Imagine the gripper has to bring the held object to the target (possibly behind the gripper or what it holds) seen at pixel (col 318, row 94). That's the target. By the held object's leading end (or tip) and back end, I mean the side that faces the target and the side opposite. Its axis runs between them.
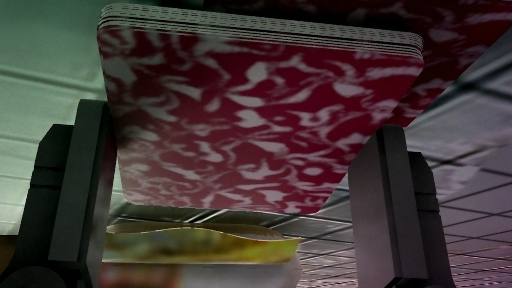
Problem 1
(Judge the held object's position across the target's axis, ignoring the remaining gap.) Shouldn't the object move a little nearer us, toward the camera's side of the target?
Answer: Yes

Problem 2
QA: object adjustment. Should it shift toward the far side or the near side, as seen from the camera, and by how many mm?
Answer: Near side, 2.8 mm

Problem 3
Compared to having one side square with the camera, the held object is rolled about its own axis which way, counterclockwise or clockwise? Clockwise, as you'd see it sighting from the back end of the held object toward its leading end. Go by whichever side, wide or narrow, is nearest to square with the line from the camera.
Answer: clockwise

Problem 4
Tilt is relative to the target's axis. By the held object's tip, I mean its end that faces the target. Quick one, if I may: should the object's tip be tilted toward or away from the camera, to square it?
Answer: Toward

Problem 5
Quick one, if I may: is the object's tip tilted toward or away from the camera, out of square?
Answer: Away
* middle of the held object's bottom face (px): (239, 131)

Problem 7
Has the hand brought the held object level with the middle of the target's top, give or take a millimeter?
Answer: no
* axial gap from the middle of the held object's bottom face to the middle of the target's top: 8.2 mm
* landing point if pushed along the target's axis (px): (240, 99)
